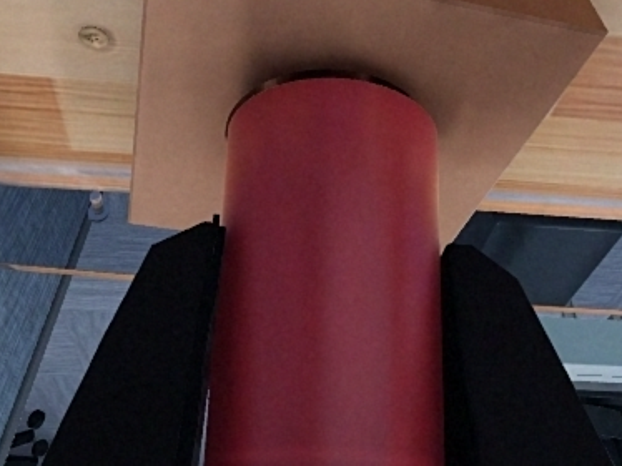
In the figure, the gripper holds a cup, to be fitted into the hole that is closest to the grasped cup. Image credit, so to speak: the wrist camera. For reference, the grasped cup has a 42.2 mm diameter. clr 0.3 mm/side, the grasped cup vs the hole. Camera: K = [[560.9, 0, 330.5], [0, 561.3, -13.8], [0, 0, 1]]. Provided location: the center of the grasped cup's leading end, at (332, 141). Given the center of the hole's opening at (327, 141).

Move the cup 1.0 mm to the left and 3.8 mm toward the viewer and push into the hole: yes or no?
No. That move goes the wrong way. Tilt the cup's back end 5.8° toward the viewer, pivoting on its leading end. Move the cup 1.0 mm to the left and 3.8 mm away from the viewer. Then guide it straight in.
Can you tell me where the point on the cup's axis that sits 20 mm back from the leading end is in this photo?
(329, 241)
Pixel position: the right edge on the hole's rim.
(429, 141)
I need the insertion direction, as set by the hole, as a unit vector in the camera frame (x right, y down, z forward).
[0.00, -0.60, 0.80]
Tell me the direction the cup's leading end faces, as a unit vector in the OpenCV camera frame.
[0.02, -0.68, 0.73]
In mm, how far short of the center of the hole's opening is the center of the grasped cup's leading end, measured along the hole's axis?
3.0 mm
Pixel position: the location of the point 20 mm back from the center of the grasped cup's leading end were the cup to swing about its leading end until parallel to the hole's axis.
(332, 236)
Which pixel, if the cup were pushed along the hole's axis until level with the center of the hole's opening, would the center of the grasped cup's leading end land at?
(332, 129)
